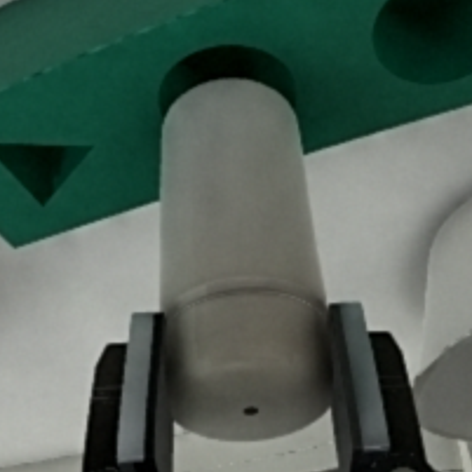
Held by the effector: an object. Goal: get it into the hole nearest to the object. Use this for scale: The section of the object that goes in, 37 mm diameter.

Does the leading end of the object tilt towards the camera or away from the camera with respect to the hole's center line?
away

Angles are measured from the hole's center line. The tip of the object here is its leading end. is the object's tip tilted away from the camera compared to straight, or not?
yes

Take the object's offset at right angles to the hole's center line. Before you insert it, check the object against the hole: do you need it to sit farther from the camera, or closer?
Closer

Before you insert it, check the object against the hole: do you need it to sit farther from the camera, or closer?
Closer

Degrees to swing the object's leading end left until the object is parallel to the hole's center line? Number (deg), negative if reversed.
0

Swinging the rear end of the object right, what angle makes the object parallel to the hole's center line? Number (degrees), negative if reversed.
0
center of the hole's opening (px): (227, 99)
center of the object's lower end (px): (229, 127)
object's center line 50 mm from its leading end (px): (239, 270)
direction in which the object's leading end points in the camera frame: [-0.06, -0.76, 0.65]
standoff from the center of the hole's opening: 9.8 mm
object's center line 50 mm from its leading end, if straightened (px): (241, 279)
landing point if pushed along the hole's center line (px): (227, 103)
